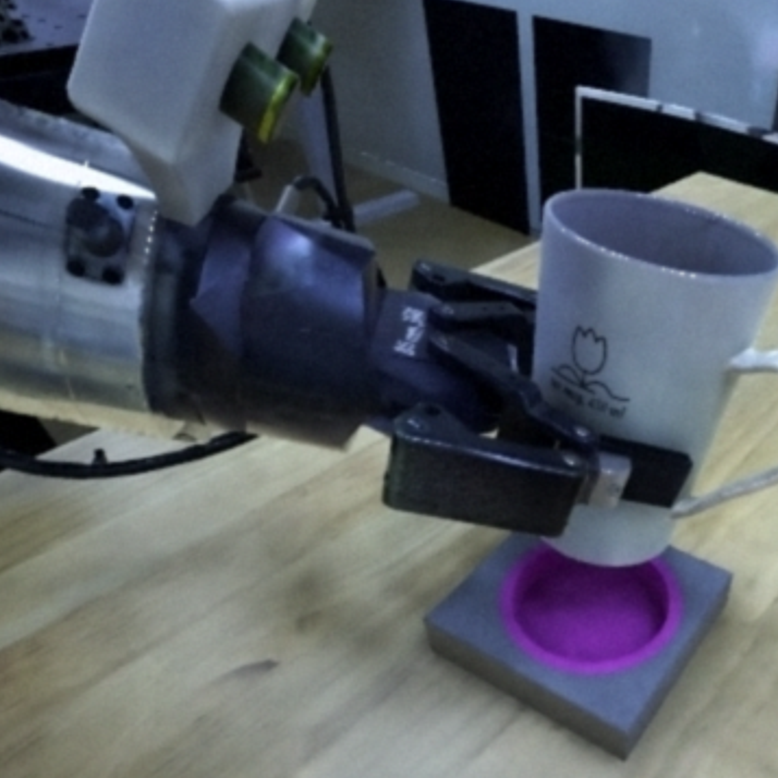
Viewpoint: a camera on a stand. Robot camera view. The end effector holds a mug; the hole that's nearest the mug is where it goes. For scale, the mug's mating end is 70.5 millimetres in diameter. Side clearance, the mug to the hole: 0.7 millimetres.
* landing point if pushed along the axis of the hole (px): [599, 551]
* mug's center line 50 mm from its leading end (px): [621, 424]
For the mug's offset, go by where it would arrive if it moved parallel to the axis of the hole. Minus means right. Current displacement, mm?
-3.3 mm
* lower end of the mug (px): [599, 518]
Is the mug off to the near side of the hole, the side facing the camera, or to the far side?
far
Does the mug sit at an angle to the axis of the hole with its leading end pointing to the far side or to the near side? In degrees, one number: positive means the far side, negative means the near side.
-5
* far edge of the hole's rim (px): [592, 540]
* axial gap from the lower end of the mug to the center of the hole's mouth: 22.3 mm
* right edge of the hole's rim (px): [669, 598]
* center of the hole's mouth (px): [591, 596]
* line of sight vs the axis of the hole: 40°
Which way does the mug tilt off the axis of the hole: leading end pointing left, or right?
left
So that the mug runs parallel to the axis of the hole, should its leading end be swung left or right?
right
